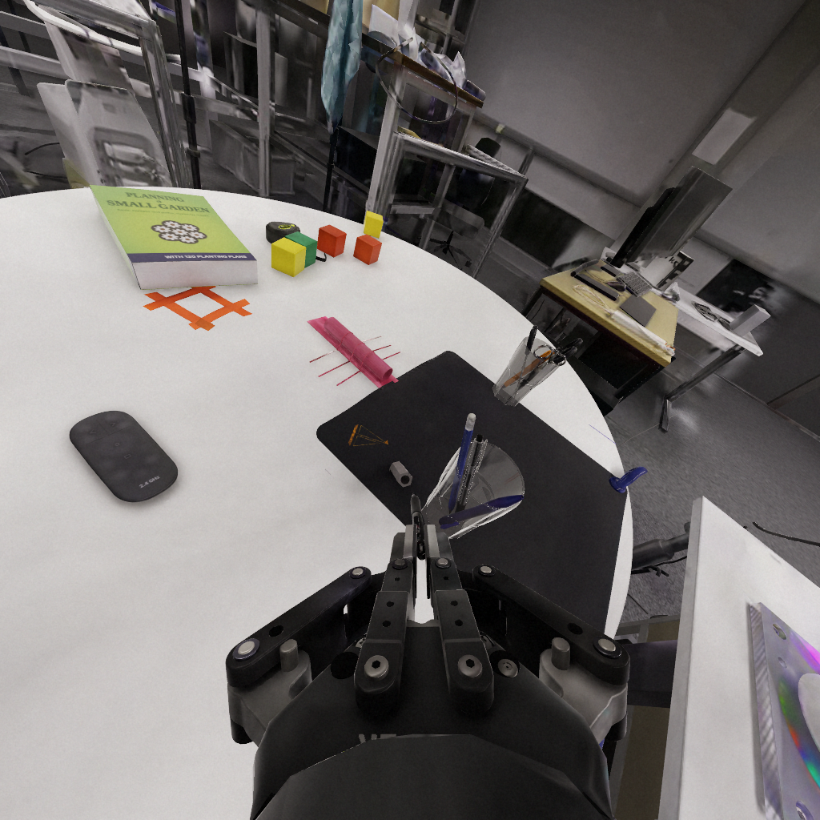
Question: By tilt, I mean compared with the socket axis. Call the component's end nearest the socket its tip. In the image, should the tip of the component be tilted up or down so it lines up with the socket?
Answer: up
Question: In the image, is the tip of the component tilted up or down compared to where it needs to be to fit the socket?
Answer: down
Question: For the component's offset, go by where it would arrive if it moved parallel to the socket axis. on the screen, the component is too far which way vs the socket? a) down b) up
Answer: a
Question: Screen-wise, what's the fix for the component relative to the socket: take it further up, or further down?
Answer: Take it further up on the screen.
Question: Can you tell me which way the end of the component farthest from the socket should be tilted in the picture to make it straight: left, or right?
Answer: Right
